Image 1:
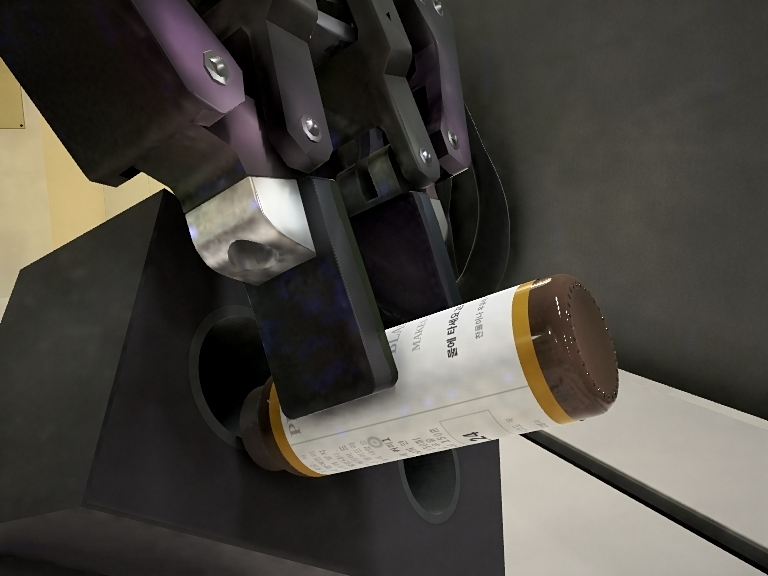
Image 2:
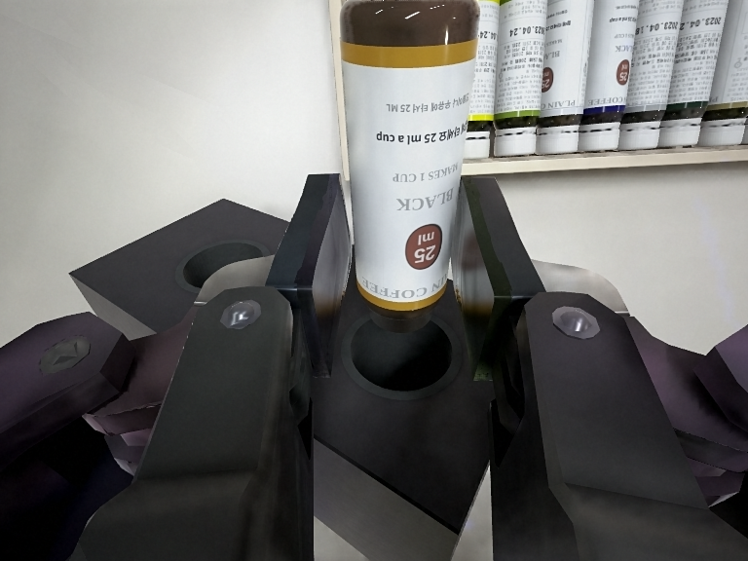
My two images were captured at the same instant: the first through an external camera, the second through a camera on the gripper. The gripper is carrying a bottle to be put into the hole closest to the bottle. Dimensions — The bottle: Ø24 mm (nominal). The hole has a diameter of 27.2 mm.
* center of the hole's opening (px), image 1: (248, 376)
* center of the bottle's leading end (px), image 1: (271, 427)
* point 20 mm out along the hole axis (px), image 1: (317, 354)
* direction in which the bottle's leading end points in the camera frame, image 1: [-0.80, 0.30, 0.52]
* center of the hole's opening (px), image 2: (401, 347)
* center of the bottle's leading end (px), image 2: (400, 309)
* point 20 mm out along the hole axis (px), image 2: (403, 290)
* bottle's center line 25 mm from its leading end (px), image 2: (402, 236)
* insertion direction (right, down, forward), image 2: [0.01, 0.78, 0.63]
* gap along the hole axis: 2.7 mm
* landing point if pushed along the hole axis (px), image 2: (400, 316)
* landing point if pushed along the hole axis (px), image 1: (262, 429)
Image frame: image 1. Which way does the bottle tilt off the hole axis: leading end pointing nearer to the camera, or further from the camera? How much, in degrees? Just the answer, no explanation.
nearer, 0.6 degrees
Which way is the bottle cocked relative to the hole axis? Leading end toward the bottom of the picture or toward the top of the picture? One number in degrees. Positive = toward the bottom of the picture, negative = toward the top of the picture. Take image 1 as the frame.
0.9
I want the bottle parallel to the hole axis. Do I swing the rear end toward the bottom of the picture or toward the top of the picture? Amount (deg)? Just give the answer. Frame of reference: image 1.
down, 0.9 degrees
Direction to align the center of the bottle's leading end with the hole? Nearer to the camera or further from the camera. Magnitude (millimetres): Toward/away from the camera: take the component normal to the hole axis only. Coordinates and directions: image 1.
nearer, 0.1 mm
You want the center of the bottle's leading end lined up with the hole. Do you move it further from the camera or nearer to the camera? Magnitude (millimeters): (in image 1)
nearer, 0.1 mm
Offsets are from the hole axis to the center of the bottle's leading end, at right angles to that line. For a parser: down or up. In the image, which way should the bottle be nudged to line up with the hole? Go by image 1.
up
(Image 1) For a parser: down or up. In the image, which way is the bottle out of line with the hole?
down
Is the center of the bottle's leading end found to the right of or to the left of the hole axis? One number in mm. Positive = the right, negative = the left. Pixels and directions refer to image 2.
-0.6
